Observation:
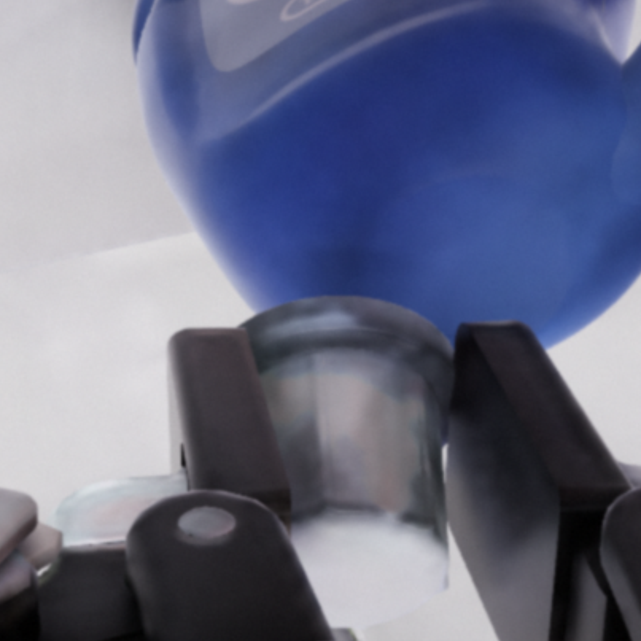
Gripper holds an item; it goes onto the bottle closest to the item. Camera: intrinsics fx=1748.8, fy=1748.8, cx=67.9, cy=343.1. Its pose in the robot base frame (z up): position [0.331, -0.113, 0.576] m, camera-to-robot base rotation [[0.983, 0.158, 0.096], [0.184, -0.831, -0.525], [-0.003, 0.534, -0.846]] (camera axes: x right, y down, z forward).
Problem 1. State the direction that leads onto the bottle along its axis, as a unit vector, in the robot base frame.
[0.00, 0.00, -1.00]
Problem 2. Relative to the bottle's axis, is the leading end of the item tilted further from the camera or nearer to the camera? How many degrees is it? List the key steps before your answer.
Leading end at [329, 381]
20 mm back along its center line: [343, 540]
If it were straight, that would be at [356, 500]
The difference has a component of 40.0 px further from the camera
At about 8.44 px/mm, that's 40.0 / 8.44 = 4.7 mm
Its rear end leans asin(4.7 / 20) = 14° that way, so its leading end points nearer to the camera
Answer: 14 deg nearer
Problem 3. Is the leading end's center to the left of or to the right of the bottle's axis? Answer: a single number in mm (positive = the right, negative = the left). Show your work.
Leading end at [329, 381], bottle at [471, 271]
Gap along the axis ≈ 12.9 mm
Pushed straight on, it lands at [314, 315]
Its miss has a component of 162.0 px to the left
Scale that way ≈ 9.46 px/mm
Offset = 162.0 / 9.46 = 17.1 mm
Answer: -17.1
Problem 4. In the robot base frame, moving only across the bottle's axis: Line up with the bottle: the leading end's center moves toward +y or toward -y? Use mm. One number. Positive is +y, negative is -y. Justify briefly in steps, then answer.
Move to the right ≈ 17.1 mm, along [0.86, 0.51, 0.00]
Move further from the camera ≈ 0.4 mm, along [0.51, -0.86, 0.00]
y: 17.1 × 0.51 + 0.4 × -0.86 = 8.4 mm
Answer: +8.4
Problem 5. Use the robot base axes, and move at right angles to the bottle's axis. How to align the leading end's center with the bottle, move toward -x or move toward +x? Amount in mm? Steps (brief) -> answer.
Move to the right ≈ 17.1 mm, along [0.86, 0.51, 0.00]
Move further from the camera ≈ 0.4 mm, along [0.51, -0.86, 0.00]
x: 17.1 × 0.86 + 0.4 × 0.51 = 14.9 mm
Answer: 14.9 mm +x
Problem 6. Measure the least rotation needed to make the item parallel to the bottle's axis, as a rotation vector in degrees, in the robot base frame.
[-15, -1, 0]
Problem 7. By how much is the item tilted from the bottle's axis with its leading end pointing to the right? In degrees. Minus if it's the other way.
+7
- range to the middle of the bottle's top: 19.2 cm
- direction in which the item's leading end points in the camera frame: [0.04, -0.74, 0.67]
